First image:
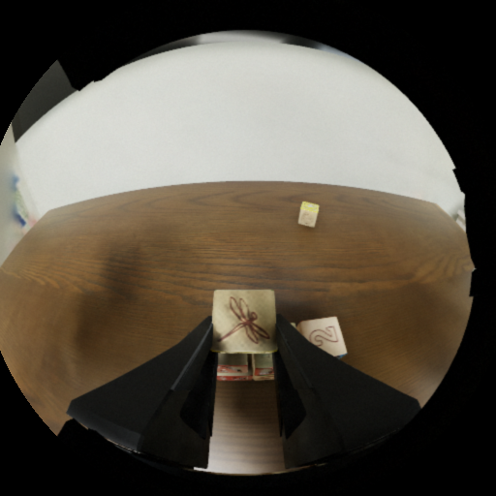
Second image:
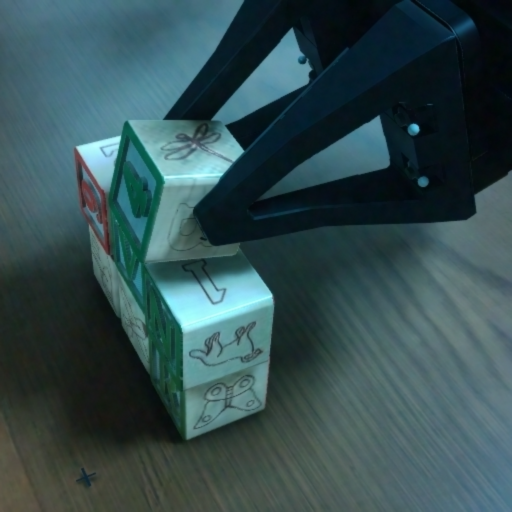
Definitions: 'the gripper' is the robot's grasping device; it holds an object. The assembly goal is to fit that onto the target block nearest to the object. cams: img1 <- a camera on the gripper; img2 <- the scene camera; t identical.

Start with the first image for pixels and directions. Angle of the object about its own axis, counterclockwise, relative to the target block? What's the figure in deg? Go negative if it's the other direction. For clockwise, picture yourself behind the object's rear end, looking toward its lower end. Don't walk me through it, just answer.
-1
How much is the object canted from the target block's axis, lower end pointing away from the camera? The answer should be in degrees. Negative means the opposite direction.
13
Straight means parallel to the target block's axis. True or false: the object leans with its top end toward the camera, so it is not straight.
True
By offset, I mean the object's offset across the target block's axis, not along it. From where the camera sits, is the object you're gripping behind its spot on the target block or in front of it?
Behind
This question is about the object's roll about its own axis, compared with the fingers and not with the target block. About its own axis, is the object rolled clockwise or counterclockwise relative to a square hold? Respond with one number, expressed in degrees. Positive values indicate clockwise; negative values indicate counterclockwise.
1
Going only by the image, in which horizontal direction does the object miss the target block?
Rightward
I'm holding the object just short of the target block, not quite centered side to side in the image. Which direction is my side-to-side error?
Rightward.
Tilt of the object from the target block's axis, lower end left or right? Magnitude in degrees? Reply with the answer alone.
4° right
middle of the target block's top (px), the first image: (223, 343)
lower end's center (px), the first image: (245, 329)
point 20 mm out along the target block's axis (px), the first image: (219, 331)
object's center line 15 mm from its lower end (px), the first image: (244, 325)
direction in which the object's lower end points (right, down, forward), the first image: [0.01, 0.56, 0.83]
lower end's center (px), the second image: (170, 230)
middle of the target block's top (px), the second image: (207, 279)
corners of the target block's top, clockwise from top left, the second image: (141, 262), (232, 236), (275, 296), (179, 327)
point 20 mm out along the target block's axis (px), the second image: (208, 228)
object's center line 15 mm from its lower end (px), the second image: (181, 189)
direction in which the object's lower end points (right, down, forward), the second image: [-0.27, 0.77, 0.58]
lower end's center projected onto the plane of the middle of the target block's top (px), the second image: (171, 254)
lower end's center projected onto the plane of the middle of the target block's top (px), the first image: (245, 335)
